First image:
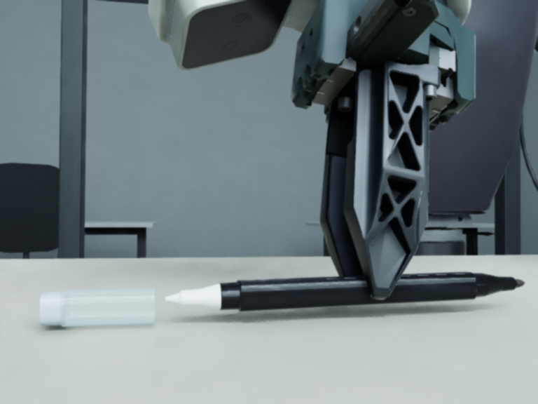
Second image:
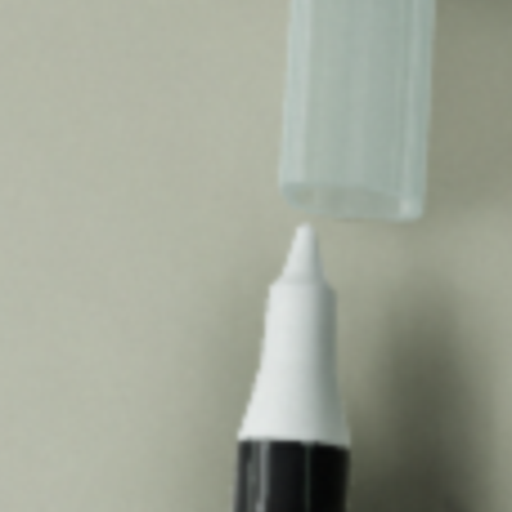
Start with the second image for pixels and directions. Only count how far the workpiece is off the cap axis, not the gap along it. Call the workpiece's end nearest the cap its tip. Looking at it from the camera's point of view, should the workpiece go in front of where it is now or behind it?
behind
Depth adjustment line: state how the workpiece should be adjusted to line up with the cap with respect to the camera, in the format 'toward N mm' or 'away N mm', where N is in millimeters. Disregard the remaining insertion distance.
away 2.2 mm
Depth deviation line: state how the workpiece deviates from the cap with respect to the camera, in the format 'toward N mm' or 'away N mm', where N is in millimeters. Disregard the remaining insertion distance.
toward 2.2 mm
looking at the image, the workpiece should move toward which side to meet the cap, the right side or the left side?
the right side
